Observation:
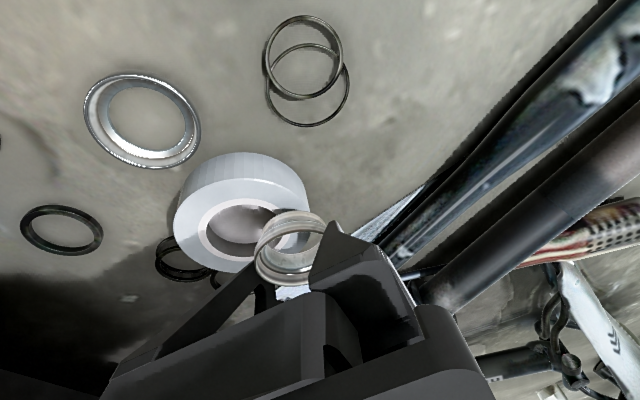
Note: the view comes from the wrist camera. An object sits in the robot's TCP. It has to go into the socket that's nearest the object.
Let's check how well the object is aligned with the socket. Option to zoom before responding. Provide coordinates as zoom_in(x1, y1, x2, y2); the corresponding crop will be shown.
zoom_in(120, 70, 440, 390)
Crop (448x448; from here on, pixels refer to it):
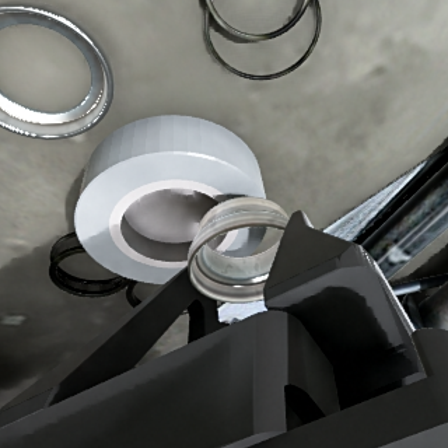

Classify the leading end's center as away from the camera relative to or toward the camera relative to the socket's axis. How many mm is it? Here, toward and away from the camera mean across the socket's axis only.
toward, 6.7 mm

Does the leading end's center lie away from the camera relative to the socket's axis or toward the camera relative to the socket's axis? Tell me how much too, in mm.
toward, 6.7 mm

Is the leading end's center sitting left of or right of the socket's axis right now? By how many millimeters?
right, 25.2 mm

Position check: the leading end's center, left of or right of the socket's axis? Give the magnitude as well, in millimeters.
right, 25.2 mm

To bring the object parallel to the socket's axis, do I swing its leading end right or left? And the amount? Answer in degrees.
0 deg

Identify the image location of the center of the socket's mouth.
(176, 227)

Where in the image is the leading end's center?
(244, 229)

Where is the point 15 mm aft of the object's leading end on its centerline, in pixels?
(249, 261)

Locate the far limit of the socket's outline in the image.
(181, 261)

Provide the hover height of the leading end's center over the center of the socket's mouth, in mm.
10.5 mm

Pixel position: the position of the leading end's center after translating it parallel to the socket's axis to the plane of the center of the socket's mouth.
(241, 210)

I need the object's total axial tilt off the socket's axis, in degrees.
0 deg
